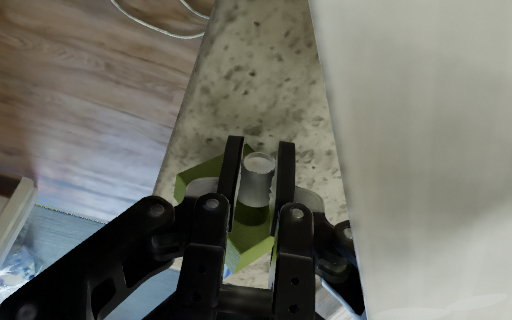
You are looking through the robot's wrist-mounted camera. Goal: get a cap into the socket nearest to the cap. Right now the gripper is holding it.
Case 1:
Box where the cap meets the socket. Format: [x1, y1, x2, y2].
[170, 140, 290, 260]
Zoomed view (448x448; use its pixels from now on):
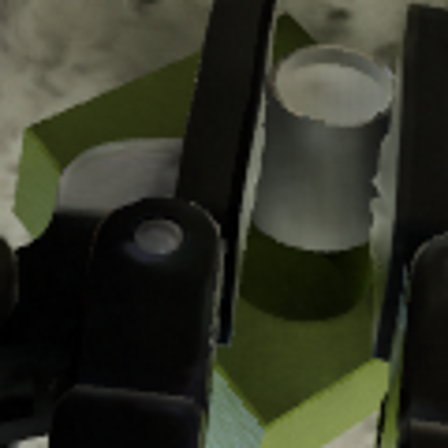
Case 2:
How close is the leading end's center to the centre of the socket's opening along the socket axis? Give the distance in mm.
9.9 mm
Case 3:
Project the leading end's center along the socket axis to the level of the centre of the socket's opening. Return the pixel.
x=299, y=249
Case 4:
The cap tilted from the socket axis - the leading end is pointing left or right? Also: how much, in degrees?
right, 10 deg
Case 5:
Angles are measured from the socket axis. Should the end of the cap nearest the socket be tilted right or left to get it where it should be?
left
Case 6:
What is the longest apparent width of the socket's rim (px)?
164 px
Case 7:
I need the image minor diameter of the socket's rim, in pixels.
129 px
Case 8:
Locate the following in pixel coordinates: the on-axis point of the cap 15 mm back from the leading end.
x=329, y=105
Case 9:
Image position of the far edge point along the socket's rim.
x=318, y=193
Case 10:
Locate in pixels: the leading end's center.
x=317, y=202
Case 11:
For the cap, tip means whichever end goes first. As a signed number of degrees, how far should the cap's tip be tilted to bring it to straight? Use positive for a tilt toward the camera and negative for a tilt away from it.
-8°
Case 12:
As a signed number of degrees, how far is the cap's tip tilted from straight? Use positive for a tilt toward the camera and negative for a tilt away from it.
+8°
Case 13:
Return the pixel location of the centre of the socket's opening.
x=295, y=253
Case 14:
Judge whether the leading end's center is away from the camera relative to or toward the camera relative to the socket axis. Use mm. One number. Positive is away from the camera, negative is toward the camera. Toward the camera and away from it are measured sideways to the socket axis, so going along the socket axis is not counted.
0.7
